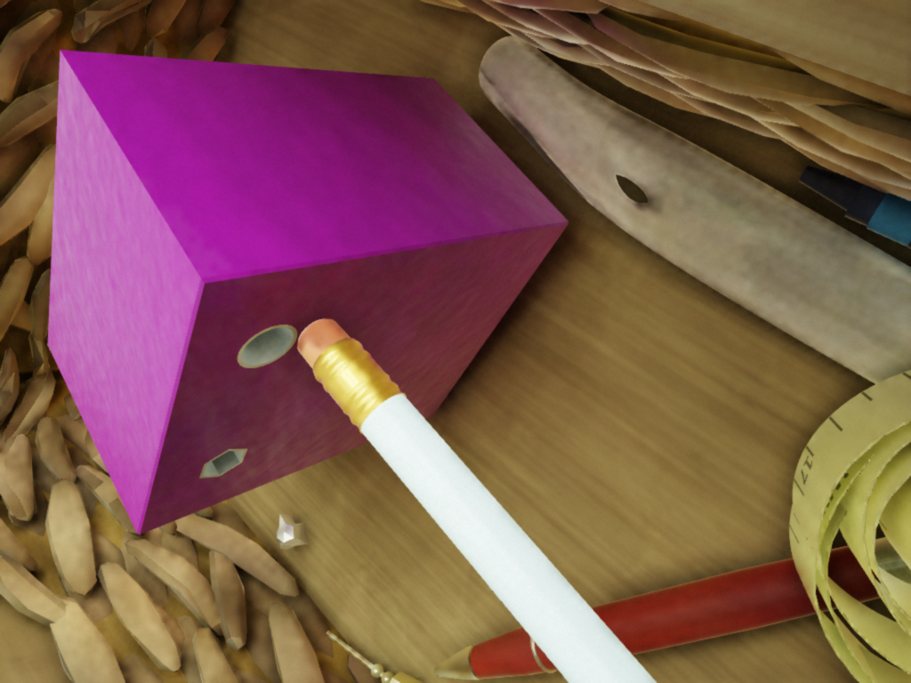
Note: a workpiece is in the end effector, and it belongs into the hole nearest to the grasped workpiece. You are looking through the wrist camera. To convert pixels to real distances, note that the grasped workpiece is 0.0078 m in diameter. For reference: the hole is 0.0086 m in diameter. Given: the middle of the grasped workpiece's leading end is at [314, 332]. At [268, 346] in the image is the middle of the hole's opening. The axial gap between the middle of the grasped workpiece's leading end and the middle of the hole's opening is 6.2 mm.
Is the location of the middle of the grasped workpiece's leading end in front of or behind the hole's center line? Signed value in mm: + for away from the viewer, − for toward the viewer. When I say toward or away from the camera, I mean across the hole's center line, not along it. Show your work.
Leading end at [314, 332], hole at [268, 346]
Gap along the axis ≈ 6.2 mm
Pushed straight in, it lands at [292, 301]
Its miss has a component of 26.0 px toward the viewer
Scale that way ≈ 3.48 px/mm
Offset = 26.0 / 3.48 = 7.5 mm
Answer: -7.5
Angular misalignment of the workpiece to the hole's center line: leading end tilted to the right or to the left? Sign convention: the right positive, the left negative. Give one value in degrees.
-6
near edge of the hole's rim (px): [259, 334]
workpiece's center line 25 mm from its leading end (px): [426, 464]
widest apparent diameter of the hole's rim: 58 px
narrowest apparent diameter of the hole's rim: 28 px
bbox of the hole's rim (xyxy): [241, 327, 293, 365]
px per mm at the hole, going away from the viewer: 3.3
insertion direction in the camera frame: [-0.57, -0.74, 0.36]
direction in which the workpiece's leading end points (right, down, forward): [-0.65, -0.68, 0.33]
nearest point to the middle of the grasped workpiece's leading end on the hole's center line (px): [287, 377]
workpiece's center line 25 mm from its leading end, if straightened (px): [410, 476]
